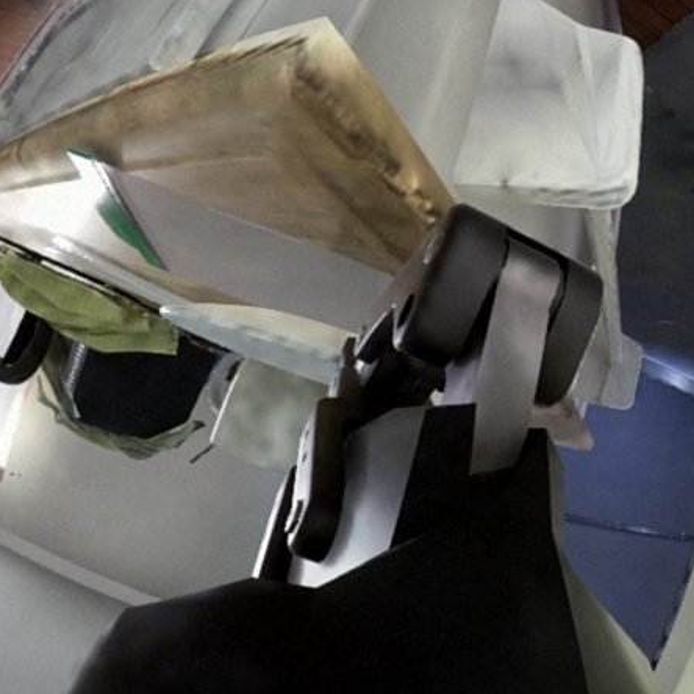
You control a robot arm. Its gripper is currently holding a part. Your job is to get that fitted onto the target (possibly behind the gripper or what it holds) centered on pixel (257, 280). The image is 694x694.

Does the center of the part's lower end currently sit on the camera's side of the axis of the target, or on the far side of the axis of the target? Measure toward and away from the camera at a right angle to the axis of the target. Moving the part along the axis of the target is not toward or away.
Far side
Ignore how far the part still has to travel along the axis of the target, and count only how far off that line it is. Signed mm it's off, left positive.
-46.4 mm
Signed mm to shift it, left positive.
46.4 mm
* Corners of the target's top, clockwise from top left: x=41, y=141, x=505, y=322, x=376, y=351, x=133, y=258
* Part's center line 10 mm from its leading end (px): x=329, y=361
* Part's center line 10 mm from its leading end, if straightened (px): x=329, y=361
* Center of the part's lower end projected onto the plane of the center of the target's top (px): x=344, y=316
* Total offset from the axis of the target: 47.6 mm
